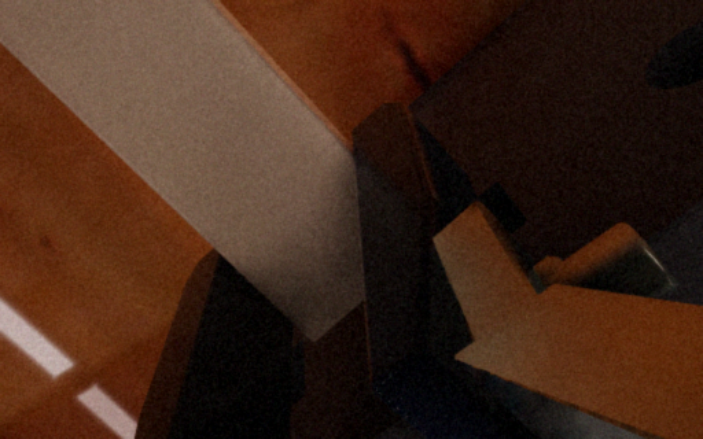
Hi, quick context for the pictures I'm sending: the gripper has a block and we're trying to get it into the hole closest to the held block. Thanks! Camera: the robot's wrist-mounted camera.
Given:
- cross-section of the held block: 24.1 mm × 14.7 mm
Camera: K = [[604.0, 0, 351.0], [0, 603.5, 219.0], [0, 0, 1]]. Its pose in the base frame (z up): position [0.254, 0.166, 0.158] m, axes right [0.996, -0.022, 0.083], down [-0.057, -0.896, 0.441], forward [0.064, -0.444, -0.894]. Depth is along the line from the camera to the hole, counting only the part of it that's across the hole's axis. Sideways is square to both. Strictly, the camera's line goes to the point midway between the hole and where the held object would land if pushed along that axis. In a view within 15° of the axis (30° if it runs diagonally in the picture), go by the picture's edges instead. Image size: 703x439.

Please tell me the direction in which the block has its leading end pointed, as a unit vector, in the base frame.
[0.65, -0.74, 0.17]

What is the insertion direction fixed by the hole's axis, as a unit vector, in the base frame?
[0.66, -0.75, 0.00]

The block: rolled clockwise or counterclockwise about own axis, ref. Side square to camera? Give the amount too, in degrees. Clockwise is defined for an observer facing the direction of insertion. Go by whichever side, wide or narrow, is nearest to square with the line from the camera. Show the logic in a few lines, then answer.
Across its leading end, its midline runs from (314, 324) to (425, 228)
Square to the camera, that would run from (315, 330) to (421, 225)
So it's rolled about 11° clockwise
Final answer: Clockwise, 11°

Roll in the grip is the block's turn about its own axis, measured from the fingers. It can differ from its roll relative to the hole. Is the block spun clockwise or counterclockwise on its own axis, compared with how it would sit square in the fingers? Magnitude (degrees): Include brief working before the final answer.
Across its leading end, its midline runs from (314, 324) to (425, 228)
Square in the fingers, that would run from (314, 321) to (426, 230)
So it's rolled about 6° counterclockwise
Final answer: Counterclockwise, 6°

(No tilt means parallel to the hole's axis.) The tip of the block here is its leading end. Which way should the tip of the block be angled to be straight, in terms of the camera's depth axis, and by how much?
Away from the camera, 10°

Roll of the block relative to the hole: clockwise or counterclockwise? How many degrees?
Counterclockwise, 6°

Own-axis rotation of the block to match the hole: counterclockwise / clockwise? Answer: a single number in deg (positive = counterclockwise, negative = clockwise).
-6

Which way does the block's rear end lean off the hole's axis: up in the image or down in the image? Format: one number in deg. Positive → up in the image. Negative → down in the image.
3

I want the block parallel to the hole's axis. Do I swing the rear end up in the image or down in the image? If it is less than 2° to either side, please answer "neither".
Down

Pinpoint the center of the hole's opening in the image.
(451, 247)

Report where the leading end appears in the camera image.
(368, 277)

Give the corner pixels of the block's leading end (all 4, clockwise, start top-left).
(315, 307), (418, 216), (433, 241), (313, 345)

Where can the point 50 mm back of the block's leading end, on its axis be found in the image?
(135, 38)

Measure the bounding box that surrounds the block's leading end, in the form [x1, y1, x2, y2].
[313, 216, 433, 345]

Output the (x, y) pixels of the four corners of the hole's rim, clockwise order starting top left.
(388, 269), (497, 180), (528, 220), (402, 319)

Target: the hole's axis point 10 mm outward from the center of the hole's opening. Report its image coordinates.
(413, 208)

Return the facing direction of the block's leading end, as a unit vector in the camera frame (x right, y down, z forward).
[0.67, 0.71, 0.22]

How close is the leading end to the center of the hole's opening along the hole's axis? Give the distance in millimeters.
7.4 mm

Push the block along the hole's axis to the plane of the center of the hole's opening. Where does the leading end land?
(398, 304)

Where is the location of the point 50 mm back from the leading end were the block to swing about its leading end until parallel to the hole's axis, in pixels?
(113, 46)
